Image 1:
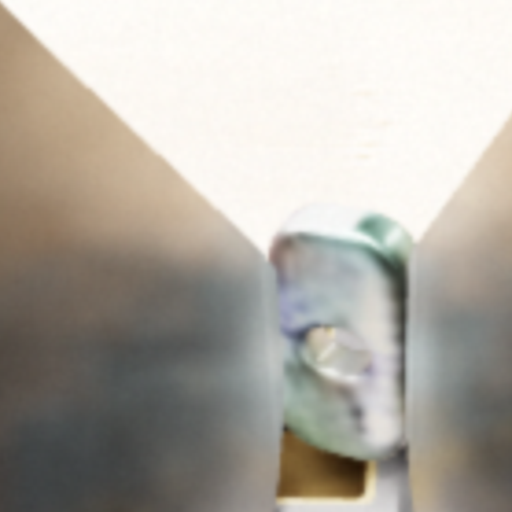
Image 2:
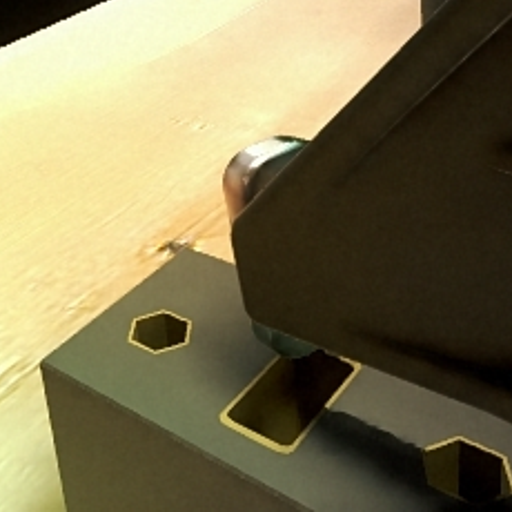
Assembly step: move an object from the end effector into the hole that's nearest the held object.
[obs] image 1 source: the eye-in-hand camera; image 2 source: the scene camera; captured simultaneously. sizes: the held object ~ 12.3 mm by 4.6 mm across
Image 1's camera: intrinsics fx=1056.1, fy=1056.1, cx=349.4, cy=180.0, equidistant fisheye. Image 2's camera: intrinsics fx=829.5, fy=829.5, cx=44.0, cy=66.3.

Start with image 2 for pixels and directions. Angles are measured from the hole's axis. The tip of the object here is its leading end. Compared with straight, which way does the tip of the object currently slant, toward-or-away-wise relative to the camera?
Toward the camera
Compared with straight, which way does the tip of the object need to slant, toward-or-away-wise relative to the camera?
Away from the camera
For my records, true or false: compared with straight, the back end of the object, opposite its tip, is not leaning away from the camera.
False
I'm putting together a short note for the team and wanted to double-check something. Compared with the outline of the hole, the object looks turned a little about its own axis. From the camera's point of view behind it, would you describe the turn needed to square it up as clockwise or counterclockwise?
Counterclockwise
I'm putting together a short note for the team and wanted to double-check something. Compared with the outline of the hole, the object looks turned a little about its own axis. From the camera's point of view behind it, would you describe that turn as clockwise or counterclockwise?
Clockwise
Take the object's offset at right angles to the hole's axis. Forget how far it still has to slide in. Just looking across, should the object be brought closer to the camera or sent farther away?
closer
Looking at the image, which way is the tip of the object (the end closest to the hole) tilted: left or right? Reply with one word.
right
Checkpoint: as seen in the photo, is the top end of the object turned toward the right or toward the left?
left
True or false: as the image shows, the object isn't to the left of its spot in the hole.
True
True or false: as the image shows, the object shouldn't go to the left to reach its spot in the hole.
False
